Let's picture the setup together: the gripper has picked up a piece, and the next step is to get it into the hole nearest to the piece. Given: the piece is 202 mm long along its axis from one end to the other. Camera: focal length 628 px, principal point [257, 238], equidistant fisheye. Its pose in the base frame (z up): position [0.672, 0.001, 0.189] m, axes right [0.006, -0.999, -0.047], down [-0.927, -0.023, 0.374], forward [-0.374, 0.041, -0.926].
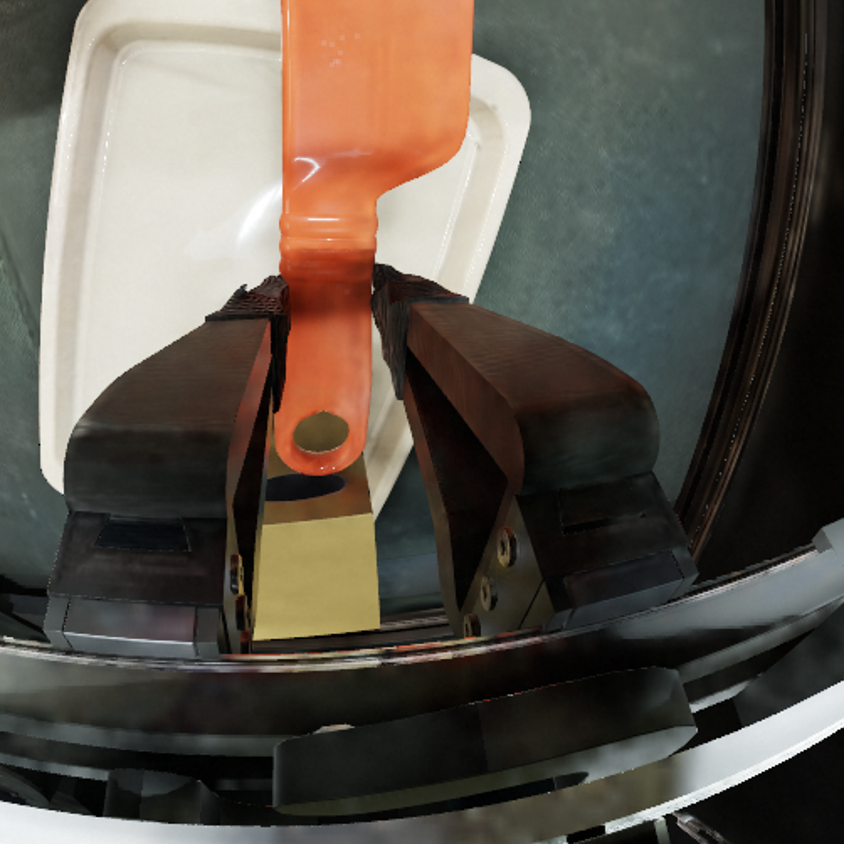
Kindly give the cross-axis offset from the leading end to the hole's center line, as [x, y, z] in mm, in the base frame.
[-1.1, 6.5, 5.3]

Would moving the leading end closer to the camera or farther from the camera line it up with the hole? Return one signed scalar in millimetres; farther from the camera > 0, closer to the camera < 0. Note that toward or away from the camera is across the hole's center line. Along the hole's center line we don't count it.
-4.7

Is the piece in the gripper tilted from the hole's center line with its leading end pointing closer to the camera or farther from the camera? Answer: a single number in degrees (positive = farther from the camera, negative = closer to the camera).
4

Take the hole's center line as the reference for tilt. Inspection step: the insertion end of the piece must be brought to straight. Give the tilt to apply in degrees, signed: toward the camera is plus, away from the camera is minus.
4°

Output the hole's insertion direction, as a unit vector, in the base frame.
[-0.99, -0.17, 0.00]

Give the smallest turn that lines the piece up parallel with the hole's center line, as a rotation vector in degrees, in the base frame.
[0, 3, 10]

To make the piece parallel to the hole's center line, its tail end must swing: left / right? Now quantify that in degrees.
left, 10 degrees

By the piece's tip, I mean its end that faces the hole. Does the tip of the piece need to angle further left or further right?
Further right

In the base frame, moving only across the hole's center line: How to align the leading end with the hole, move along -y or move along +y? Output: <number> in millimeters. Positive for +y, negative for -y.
6.5

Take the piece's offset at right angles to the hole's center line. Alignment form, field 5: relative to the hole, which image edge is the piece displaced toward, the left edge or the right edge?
Right edge

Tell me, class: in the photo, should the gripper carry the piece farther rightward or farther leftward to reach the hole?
It should carry it farther leftward.

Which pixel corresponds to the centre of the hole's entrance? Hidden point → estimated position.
[294, 486]

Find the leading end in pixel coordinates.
[317, 469]

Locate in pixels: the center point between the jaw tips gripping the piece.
[327, 281]

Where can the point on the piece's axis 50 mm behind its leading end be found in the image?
[330, 324]

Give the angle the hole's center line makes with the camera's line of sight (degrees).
46 degrees

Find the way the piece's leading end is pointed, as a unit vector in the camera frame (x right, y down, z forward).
[-0.01, 0.91, 0.42]

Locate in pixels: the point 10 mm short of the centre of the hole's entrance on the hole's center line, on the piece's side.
[290, 461]

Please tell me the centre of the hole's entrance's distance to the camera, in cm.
18.1 cm

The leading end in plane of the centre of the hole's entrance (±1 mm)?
yes

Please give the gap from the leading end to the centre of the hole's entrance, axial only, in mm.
0.8 mm

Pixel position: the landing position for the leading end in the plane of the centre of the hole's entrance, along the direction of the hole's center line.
[317, 471]
